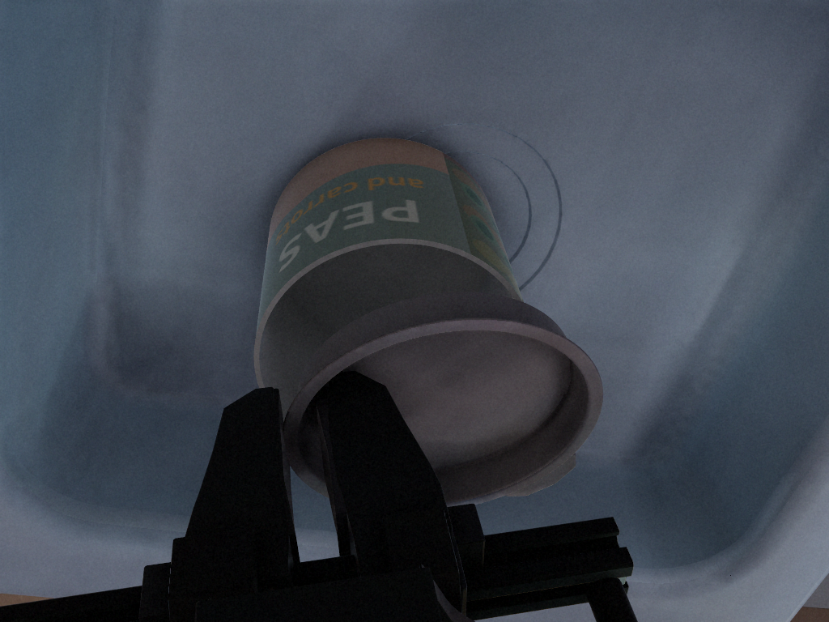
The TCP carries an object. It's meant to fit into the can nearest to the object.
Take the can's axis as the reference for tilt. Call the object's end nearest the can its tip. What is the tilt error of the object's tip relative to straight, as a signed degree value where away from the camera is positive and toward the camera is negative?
-13.6°
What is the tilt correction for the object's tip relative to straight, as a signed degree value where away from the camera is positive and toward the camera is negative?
+13.6°
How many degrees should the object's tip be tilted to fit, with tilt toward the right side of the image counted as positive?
2.6°
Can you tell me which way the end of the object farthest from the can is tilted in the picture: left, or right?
Right
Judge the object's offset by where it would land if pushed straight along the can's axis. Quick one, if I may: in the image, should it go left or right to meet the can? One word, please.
left
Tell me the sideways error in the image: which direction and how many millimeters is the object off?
Right, 8 mm
